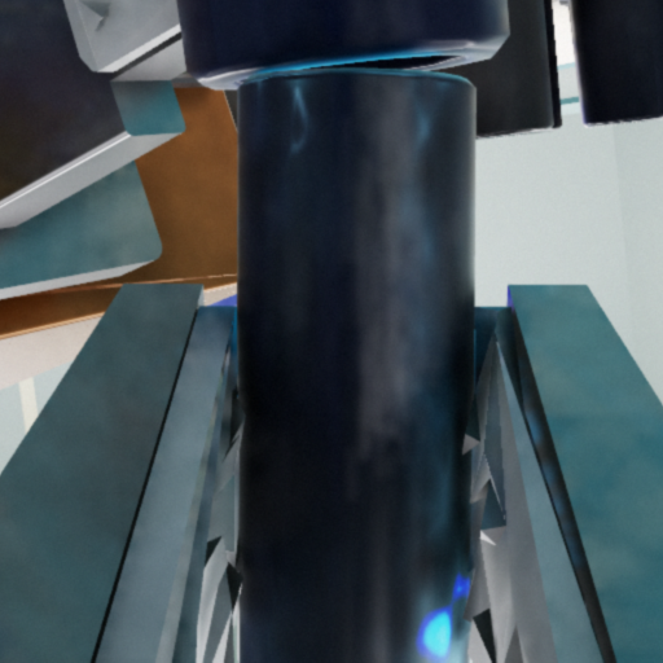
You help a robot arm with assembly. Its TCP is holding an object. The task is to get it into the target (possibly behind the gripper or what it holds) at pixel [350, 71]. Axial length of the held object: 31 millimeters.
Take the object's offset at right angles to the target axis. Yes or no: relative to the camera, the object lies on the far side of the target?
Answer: No

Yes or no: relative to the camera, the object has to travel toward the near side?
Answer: No

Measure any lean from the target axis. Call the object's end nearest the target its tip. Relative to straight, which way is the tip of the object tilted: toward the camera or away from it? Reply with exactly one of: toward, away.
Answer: away

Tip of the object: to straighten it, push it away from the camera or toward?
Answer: Toward

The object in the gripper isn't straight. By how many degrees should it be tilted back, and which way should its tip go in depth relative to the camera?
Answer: 3°, tip toward the camera

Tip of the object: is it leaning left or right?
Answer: Right.

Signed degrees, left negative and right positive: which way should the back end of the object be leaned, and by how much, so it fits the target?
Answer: +7°

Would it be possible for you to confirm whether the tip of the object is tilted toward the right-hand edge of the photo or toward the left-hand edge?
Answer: It is tilted toward the right-hand edge.
